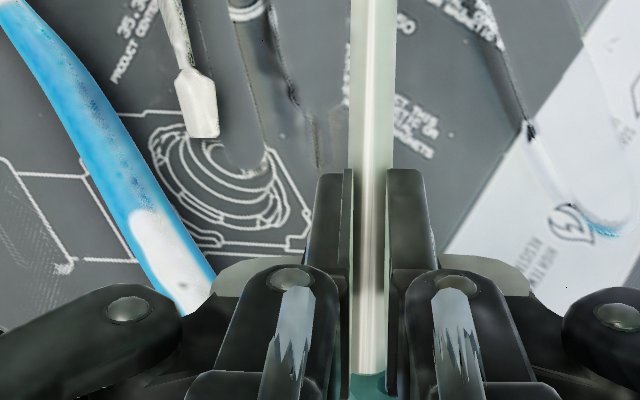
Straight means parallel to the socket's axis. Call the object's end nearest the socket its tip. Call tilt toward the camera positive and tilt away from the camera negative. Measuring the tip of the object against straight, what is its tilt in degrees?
+6°

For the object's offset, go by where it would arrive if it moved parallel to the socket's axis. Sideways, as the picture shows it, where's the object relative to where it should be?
Too far left

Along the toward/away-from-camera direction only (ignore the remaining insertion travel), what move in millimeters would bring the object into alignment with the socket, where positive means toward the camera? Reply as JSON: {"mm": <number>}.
{"mm": 1.5}

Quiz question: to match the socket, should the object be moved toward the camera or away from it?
Toward it
